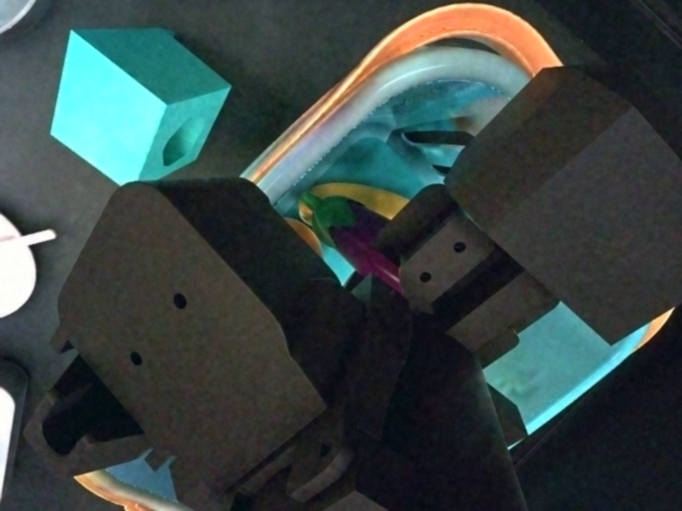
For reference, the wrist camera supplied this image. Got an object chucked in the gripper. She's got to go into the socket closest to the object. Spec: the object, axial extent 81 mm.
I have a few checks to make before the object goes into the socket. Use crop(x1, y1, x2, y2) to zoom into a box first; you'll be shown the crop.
crop(90, 0, 410, 320)
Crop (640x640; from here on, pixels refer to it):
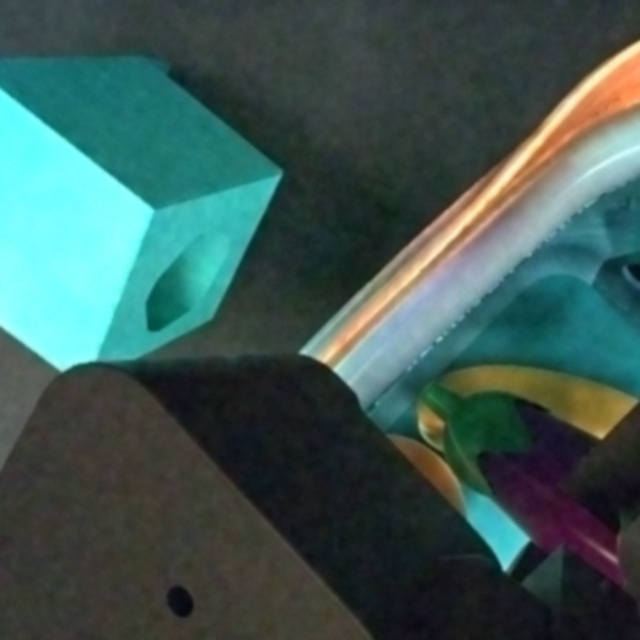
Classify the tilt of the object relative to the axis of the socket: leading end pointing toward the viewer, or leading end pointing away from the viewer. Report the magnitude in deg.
Away, 1°
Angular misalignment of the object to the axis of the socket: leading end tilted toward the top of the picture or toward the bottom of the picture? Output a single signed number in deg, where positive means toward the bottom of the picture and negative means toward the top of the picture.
+3
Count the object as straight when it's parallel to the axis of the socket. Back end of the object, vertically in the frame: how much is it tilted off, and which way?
3°, up
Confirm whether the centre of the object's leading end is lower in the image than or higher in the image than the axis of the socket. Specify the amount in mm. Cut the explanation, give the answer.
Higher, 15 mm
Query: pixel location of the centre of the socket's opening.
(187, 281)
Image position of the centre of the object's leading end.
(425, 390)
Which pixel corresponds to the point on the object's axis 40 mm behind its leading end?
(554, 482)
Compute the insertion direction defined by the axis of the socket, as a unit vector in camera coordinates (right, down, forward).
[-0.78, -0.61, -0.14]
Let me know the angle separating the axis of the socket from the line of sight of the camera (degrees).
71°
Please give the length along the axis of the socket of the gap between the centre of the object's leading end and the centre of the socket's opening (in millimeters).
60 mm
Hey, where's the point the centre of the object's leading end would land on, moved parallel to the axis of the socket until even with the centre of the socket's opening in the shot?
(227, 232)
